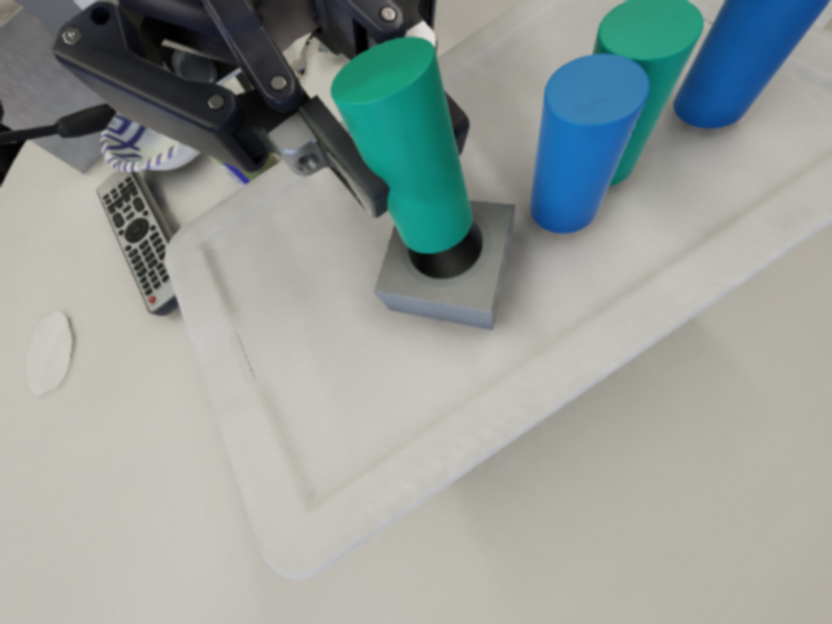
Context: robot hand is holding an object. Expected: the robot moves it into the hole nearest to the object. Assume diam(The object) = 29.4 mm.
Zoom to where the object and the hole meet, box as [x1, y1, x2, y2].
[230, 10, 610, 390]
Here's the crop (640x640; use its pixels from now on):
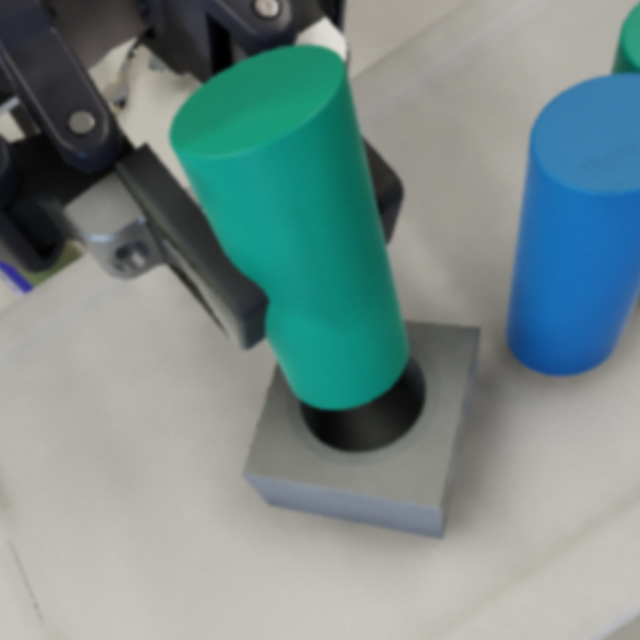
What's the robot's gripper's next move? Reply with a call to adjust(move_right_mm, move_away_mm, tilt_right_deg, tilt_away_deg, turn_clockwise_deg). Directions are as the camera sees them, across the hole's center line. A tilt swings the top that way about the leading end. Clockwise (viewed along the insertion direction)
adjust(1.1, -6.1, 2, -12, 0)
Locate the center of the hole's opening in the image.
(361, 394)
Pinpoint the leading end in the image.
(347, 361)
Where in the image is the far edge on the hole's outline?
(346, 342)
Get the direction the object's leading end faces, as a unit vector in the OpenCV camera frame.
[0.29, 0.49, 0.82]
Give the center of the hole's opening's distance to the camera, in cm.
14.6 cm
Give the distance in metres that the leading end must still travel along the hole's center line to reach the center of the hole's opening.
0.0060 m
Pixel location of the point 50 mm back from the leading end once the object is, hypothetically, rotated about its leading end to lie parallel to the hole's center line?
(295, 189)
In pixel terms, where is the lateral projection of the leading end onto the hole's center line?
(357, 381)
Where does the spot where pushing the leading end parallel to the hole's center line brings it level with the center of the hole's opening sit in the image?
(351, 374)
